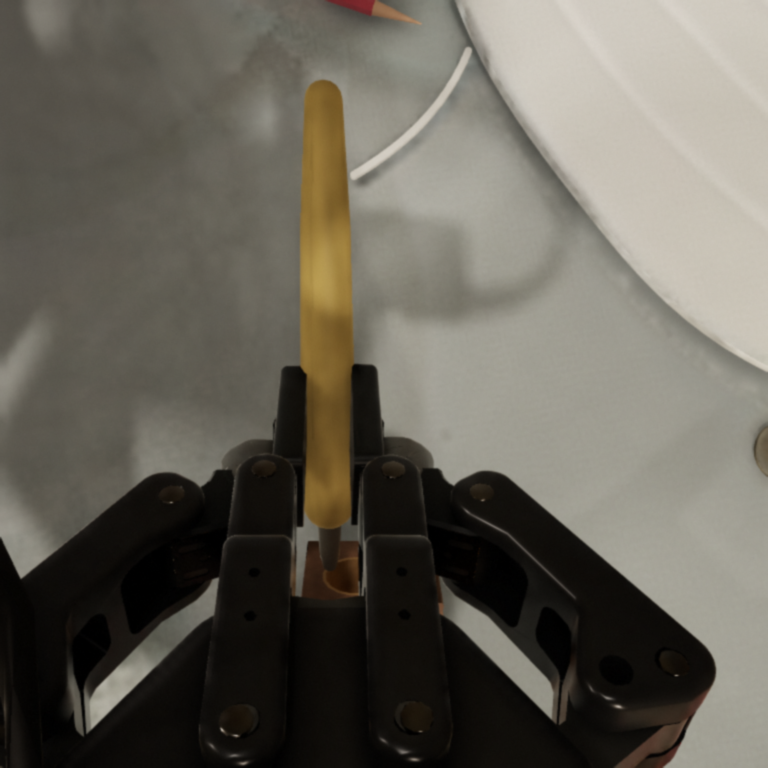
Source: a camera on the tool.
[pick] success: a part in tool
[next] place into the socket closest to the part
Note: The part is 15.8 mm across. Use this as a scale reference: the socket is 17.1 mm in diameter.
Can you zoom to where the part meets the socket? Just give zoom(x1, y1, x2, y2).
zoom(260, 430, 500, 670)
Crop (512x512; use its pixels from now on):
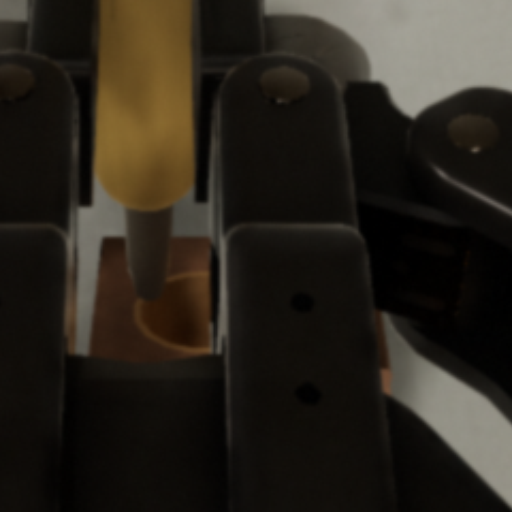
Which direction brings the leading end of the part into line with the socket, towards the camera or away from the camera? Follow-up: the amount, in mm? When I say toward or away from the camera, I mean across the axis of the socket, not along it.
Towards, 2.5 mm
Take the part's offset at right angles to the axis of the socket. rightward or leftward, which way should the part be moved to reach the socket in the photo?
rightward
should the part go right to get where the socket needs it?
yes
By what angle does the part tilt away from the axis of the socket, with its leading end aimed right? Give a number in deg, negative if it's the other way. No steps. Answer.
0
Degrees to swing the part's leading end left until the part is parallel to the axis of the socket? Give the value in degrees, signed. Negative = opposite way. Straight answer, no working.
0
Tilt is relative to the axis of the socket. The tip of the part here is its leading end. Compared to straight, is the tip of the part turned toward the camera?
No
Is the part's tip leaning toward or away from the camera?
It's leaning away from the camera.
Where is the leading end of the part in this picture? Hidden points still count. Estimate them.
(149, 293)
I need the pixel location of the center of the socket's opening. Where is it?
(204, 310)
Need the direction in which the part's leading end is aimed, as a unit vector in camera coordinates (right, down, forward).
[-0.02, 0.90, 0.43]
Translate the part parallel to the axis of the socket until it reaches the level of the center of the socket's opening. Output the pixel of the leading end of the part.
(149, 300)
